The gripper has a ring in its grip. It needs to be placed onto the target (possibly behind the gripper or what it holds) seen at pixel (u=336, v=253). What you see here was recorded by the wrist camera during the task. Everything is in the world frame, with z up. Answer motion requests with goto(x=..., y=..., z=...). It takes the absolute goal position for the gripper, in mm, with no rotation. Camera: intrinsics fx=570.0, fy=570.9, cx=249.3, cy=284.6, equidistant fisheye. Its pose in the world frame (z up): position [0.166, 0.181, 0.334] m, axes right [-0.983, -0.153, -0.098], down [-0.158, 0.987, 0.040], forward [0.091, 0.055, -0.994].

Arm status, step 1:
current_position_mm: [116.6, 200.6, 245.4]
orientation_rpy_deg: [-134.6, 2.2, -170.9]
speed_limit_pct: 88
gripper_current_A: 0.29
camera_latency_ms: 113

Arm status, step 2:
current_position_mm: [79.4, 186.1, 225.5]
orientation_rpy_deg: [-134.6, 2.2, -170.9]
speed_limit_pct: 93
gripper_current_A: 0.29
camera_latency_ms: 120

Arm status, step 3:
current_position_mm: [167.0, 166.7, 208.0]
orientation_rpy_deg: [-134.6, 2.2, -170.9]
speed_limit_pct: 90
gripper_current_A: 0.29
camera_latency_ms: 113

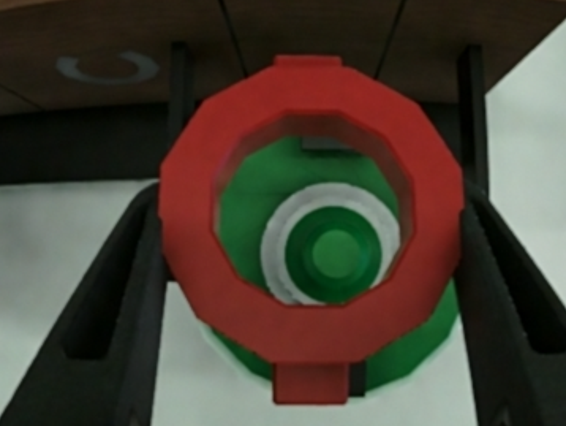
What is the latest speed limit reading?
90%
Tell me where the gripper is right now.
[167.0, 166.7, 208.0]
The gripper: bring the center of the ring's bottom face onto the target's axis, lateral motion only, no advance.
goto(x=157.9, y=171.9, z=208.0)
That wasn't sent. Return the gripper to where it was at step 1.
goto(x=116.6, y=200.6, z=245.4)
